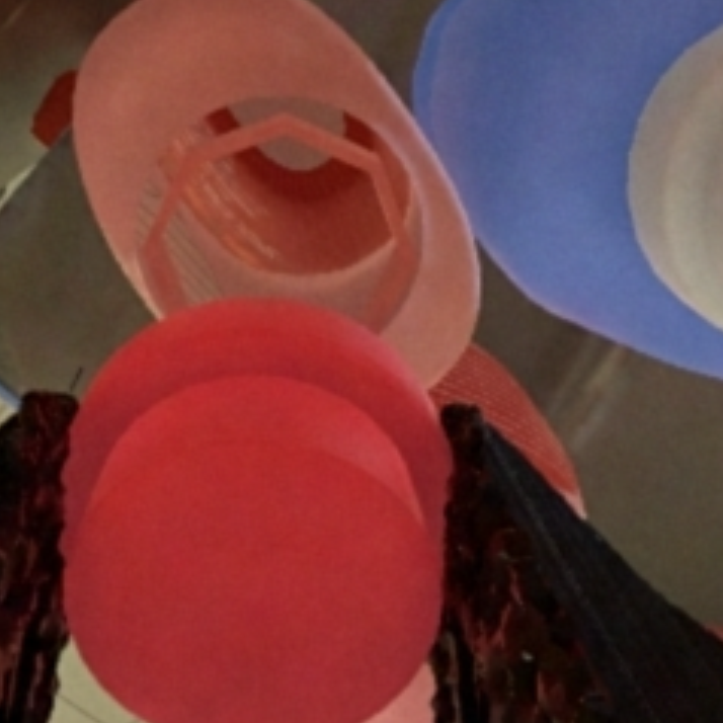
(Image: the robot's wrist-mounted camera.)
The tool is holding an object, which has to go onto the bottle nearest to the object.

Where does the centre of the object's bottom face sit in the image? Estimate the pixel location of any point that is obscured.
(256, 477)
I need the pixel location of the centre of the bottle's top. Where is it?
(279, 256)
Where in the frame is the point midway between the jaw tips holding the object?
(258, 455)
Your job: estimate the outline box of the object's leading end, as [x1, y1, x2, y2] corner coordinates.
[69, 298, 444, 634]
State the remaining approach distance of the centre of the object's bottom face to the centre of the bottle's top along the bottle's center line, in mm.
Hard to tell from nearly end-on: roughly 12 to 25 mm. A side view would help.
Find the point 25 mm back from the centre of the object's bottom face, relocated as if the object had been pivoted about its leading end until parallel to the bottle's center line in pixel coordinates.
(251, 619)
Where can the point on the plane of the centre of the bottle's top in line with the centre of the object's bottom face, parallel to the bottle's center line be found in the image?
(260, 394)
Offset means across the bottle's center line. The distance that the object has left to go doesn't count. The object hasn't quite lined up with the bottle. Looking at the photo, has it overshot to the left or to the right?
It has overshot to the left.
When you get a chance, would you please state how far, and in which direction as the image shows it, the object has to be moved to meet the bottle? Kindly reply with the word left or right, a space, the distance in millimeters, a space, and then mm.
right 1.9 mm
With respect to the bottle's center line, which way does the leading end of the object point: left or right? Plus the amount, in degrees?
0°
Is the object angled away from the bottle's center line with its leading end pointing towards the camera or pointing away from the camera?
away
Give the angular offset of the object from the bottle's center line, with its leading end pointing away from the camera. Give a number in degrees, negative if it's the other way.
4
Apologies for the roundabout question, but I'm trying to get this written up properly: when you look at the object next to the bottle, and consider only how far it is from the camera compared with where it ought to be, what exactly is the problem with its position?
It's too far from the camera
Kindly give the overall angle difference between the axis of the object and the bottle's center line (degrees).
4°
